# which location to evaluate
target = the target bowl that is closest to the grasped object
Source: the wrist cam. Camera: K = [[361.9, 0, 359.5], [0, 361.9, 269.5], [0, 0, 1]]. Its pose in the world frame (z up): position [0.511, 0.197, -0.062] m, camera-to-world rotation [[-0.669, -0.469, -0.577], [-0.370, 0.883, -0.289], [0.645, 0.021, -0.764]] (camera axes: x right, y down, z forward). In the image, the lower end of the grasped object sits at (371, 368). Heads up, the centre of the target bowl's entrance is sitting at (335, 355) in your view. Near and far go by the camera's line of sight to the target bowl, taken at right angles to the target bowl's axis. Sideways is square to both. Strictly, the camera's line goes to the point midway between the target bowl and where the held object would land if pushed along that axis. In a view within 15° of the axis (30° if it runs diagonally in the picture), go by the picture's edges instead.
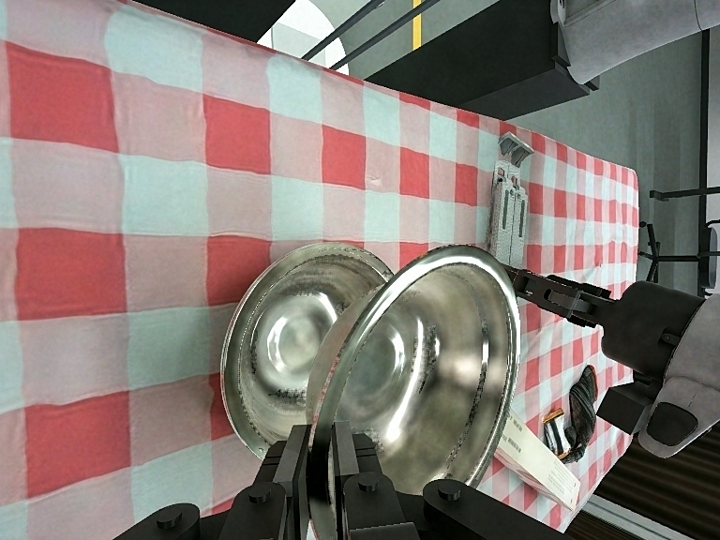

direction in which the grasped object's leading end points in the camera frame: [-0.66, -0.15, 0.73]
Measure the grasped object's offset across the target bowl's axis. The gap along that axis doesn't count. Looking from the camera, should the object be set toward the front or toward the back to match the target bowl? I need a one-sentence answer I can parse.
It should be set toward the back.
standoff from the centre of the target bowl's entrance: 39.0 mm
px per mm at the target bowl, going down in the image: 1.7
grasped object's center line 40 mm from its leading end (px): (437, 402)
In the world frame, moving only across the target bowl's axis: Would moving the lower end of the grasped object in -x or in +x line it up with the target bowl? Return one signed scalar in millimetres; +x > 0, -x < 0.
-6.5
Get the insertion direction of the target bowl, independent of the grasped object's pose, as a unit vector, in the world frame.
[0.00, 0.00, -1.00]
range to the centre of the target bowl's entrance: 22.2 cm
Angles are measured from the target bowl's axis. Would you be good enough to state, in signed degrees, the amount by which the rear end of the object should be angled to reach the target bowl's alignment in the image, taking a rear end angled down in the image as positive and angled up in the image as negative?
-6°
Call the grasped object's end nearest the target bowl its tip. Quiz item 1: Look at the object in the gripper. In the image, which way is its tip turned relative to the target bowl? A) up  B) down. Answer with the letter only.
A
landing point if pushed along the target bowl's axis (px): (327, 353)
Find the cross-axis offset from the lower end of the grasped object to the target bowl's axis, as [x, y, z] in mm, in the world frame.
[-6.5, -1.0, 0.0]
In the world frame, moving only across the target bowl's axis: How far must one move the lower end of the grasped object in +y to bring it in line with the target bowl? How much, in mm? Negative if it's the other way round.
-1.0
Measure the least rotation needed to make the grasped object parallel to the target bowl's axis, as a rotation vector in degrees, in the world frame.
[6, 5, 0]
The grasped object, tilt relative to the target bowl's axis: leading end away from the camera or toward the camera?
toward
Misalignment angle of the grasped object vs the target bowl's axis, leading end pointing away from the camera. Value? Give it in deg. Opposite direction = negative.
-5
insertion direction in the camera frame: [-0.64, -0.02, 0.76]
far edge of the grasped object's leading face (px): (411, 381)
